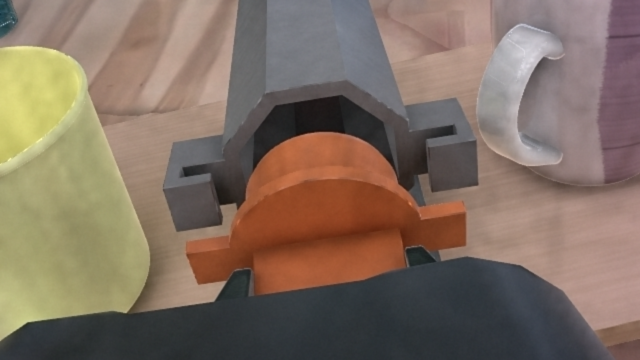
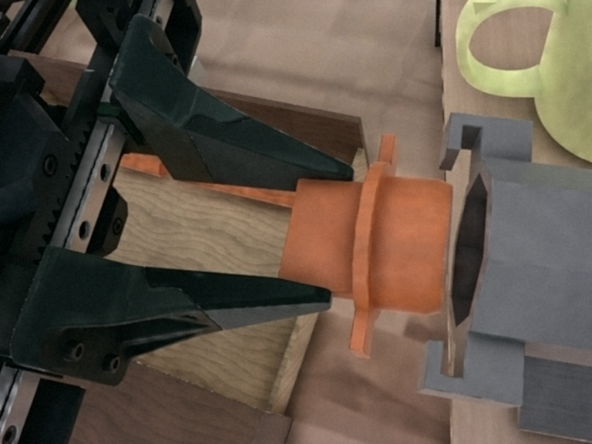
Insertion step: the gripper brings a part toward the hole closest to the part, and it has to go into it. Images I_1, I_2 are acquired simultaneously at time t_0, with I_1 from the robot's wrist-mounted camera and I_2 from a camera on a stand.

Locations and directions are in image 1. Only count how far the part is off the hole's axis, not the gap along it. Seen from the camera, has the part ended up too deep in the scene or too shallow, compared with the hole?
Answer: Too deep

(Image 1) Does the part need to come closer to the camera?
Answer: Yes.

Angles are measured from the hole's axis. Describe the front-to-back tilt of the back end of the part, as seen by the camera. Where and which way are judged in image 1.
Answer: Leaning away from the camera

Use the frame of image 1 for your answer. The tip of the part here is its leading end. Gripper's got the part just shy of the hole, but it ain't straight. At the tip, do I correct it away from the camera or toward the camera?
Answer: Away
